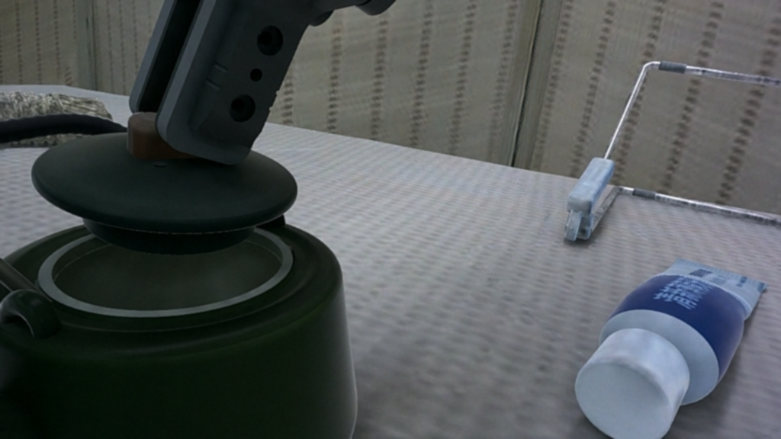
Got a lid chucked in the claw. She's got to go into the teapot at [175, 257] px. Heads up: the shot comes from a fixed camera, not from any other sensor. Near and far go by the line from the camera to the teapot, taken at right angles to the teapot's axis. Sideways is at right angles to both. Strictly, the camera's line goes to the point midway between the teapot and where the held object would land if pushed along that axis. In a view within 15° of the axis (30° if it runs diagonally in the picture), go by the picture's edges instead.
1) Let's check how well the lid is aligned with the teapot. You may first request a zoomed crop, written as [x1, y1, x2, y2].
[0, 59, 380, 439]
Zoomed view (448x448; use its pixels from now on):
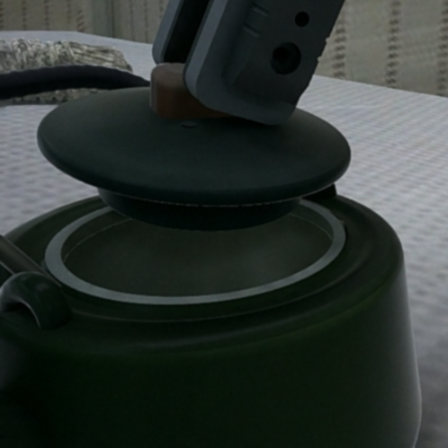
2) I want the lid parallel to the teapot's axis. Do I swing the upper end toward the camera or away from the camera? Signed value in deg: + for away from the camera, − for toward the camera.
+6
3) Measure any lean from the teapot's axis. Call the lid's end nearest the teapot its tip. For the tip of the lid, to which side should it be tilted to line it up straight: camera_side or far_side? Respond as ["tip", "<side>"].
["tip", "camera_side"]
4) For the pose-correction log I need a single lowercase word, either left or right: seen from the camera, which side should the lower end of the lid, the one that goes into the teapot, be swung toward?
right
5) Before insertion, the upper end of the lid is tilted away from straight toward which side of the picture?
Right
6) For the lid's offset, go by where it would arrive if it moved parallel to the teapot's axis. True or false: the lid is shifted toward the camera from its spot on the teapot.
False
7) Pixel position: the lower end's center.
(205, 186)
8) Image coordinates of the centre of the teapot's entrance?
(207, 234)
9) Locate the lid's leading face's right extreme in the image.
(301, 189)
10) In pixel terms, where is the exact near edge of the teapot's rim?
(210, 294)
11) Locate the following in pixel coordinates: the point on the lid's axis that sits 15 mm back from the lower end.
(209, 123)
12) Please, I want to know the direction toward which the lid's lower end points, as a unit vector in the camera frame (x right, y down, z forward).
[-0.21, 0.90, 0.38]
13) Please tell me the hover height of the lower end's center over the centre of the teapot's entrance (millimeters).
8.4 mm
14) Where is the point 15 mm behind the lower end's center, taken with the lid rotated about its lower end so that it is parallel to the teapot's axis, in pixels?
(202, 121)
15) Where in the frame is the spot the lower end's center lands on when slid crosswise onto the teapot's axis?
(205, 198)
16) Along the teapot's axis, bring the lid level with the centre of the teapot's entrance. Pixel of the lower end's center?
(207, 221)
